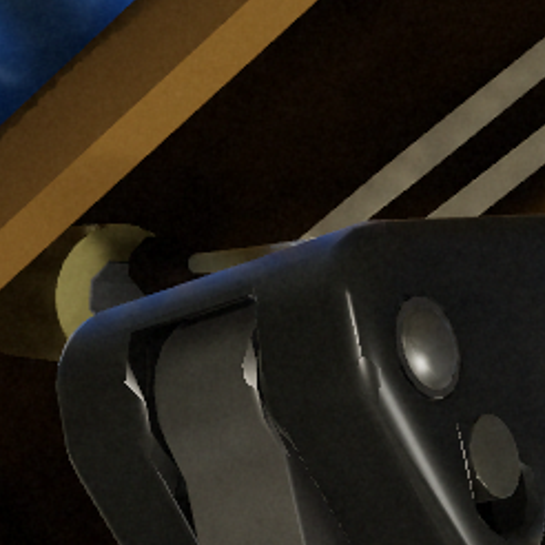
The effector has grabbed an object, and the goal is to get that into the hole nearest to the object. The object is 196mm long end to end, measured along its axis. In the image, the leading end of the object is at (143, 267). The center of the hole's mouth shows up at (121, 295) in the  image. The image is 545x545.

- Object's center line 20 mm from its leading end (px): (196, 263)
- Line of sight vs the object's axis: 30°
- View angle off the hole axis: 26°
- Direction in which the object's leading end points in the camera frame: [-0.58, 0.11, 0.81]
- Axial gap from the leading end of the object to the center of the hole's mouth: 2.1 mm
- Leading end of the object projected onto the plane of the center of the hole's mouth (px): (138, 267)
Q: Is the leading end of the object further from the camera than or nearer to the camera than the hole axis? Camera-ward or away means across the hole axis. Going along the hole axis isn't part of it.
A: Further
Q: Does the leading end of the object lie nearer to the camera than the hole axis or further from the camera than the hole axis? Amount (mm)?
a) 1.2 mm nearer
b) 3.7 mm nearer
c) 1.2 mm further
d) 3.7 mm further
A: d
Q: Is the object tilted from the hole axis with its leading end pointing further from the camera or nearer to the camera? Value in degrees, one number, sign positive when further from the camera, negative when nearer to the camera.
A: -3
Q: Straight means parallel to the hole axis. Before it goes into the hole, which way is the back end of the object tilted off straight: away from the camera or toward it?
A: The back end is tilted 3° away from the camera.
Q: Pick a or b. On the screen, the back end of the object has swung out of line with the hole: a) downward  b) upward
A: b
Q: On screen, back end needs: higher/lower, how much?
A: Lower, 2°
